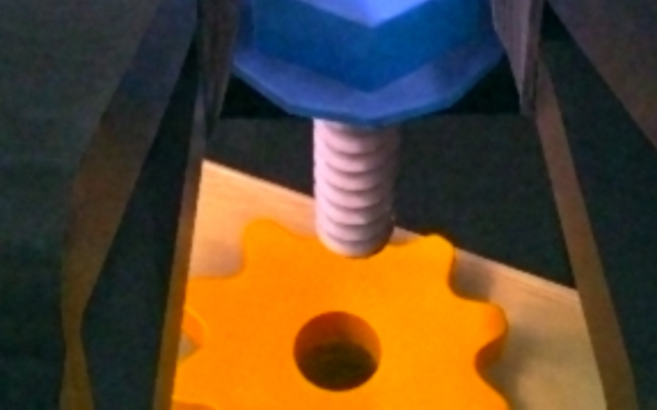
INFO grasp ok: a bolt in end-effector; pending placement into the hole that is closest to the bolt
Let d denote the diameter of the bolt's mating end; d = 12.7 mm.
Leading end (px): x=355, y=225
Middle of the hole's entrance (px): x=337, y=350
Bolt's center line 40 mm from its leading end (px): x=360, y=41
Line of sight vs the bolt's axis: 32°
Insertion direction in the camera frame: [-0.01, 0.64, 0.77]
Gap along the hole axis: 30.5 mm
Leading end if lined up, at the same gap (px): x=341, y=245
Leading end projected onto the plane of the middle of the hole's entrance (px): x=350, y=331
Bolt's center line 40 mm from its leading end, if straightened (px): x=364, y=41

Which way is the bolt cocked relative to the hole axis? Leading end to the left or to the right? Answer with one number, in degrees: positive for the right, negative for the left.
+1

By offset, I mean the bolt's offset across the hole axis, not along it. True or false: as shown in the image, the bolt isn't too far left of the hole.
True

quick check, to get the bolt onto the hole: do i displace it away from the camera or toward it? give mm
toward the camera, 3.3 mm

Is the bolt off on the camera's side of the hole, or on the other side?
the other side
